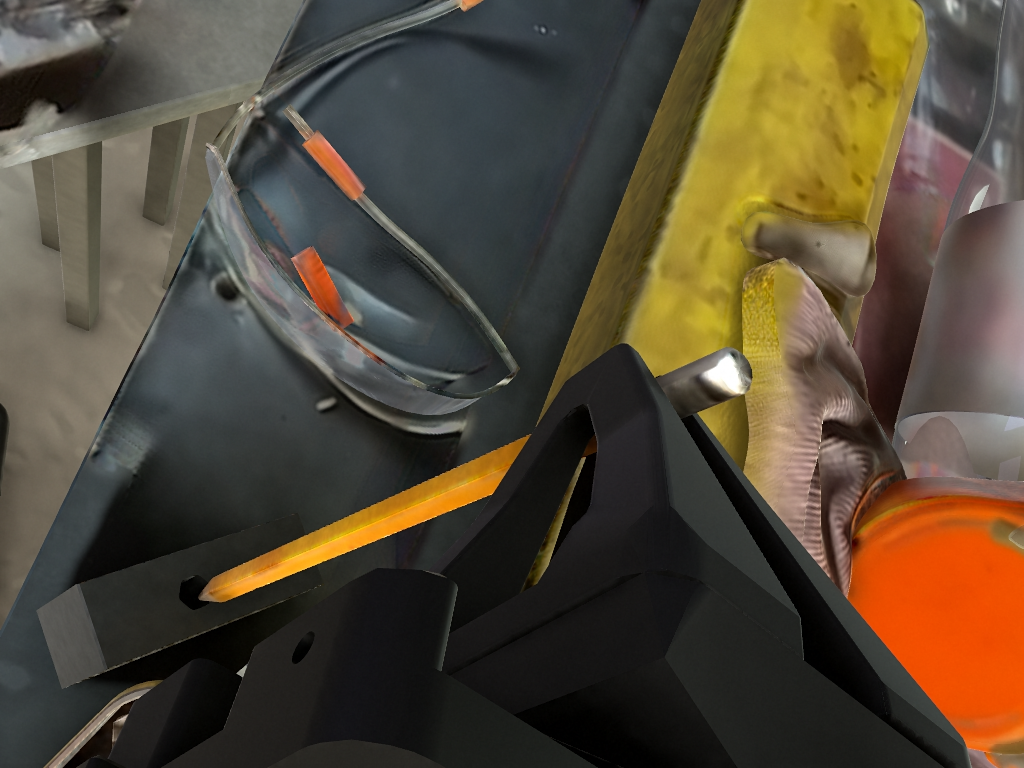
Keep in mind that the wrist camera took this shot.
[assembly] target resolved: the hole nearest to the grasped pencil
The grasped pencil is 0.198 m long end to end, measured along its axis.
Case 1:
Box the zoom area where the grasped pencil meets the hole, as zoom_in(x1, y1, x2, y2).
zoom_in(170, 560, 270, 660)
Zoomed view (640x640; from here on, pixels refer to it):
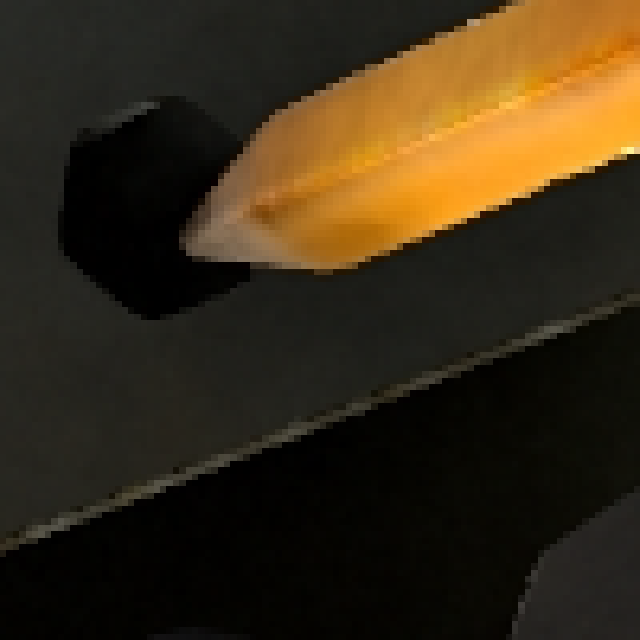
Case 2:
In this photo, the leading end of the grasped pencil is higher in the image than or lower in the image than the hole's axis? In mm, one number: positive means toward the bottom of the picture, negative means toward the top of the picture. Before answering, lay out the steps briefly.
Leading end at [186, 243], hole at [163, 206]
Gap along the axis ≈ 1.8 mm
Pushed straight in, it lands at [170, 251]
Its miss has a component of 42.9 px toward the bottom of the picture
Scale that way ≈ 22.12 px/mm
Offset = 42.9 / 22.12 = 1.9 mm
So: 1.9
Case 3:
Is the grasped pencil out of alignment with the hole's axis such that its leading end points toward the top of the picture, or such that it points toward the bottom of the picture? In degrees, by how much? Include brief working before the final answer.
Leading end at [186, 243]
30 mm back along its center line: [472, 122]
If it were straight, that would be at [472, 103]
The difference has a component of 16.8 px toward the bottom of the picture
At about 24.03 px/mm, that's 16.8 / 24.03 = 0.7 mm
Its rear end leans asin(0.7 / 30) = 1° that way, so its leading end points toward the top of the picture
So: 1° up
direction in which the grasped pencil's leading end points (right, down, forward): [-0.62, 0.32, 0.71]
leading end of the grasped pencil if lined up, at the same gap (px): [178, 199]
